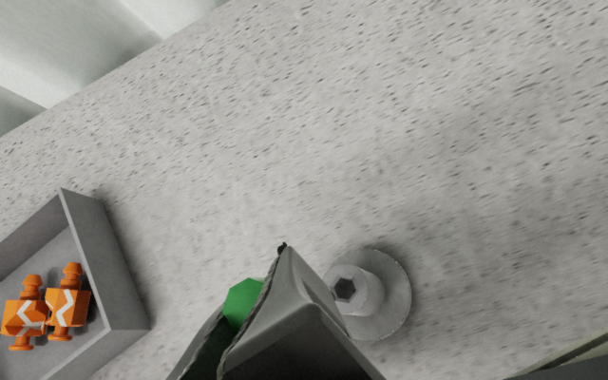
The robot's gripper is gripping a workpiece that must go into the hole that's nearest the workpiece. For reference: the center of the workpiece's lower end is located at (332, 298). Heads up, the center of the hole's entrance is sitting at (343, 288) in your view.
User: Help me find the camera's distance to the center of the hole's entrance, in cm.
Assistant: 21.3 cm

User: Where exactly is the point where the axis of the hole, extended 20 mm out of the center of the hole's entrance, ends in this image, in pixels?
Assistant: (329, 284)

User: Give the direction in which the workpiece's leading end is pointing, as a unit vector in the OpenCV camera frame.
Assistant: [0.37, 0.17, 0.91]

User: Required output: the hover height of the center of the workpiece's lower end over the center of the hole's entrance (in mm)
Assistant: 14.4

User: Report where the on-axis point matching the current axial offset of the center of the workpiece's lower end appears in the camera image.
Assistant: (333, 285)

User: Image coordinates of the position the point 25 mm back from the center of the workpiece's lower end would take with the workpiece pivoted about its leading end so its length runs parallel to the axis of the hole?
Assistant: (310, 294)

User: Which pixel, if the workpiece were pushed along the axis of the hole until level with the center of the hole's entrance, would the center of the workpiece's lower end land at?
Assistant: (343, 300)

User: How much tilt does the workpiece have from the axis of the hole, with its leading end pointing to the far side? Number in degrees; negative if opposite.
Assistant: +1.4

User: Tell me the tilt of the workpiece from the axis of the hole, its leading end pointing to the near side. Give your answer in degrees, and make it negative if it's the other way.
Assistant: -1.4

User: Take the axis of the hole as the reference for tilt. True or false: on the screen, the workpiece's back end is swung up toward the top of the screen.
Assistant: False

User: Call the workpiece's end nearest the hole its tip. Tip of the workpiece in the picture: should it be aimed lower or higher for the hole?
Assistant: lower

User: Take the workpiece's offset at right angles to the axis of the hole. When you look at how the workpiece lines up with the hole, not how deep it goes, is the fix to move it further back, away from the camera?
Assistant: Yes

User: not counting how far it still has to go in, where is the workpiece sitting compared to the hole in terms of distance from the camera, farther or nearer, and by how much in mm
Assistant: nearer, 0.8 mm

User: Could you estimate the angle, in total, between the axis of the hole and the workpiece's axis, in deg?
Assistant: 5.8
